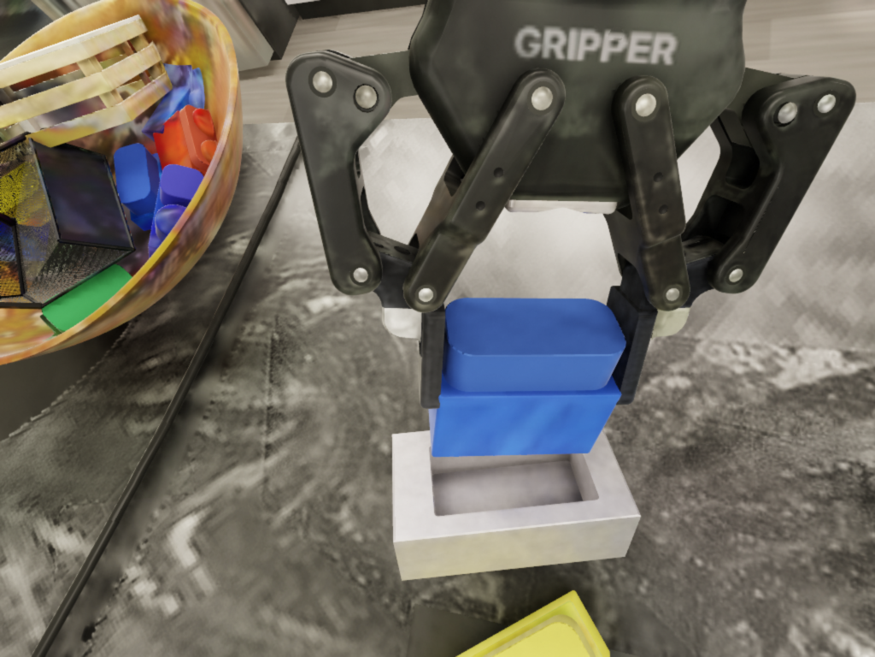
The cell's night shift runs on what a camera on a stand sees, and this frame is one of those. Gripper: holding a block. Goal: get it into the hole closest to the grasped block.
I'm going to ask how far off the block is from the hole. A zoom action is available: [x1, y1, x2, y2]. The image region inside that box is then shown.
[360, 240, 670, 550]
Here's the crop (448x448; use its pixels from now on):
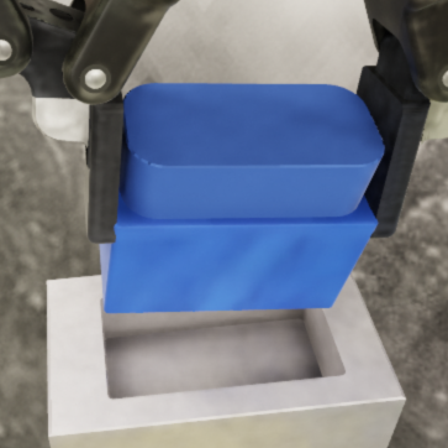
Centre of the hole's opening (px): (216, 334)
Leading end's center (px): (211, 261)
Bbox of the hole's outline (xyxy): [99, 276, 347, 399]
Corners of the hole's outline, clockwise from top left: (99, 297), (310, 276), (347, 374), (107, 399)
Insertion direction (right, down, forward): [0.05, 0.77, 0.63]
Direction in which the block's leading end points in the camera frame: [-0.07, 0.70, 0.71]
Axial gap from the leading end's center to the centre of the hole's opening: 18.7 mm
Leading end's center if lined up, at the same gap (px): (218, 293)
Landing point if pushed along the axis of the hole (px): (208, 302)

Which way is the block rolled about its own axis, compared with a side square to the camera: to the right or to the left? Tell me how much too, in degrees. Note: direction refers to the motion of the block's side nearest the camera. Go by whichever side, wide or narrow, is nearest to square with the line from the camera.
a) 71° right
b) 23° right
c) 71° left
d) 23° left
b

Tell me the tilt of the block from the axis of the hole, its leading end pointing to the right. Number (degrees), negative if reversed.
-8

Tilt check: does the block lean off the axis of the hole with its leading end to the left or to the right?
Left

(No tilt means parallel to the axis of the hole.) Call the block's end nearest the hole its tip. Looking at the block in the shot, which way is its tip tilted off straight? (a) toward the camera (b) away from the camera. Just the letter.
b

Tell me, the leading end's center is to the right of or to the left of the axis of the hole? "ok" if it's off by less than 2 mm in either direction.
Left

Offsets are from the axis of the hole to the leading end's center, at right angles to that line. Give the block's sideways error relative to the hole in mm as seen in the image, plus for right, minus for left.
-2.6 mm

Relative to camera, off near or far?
Far
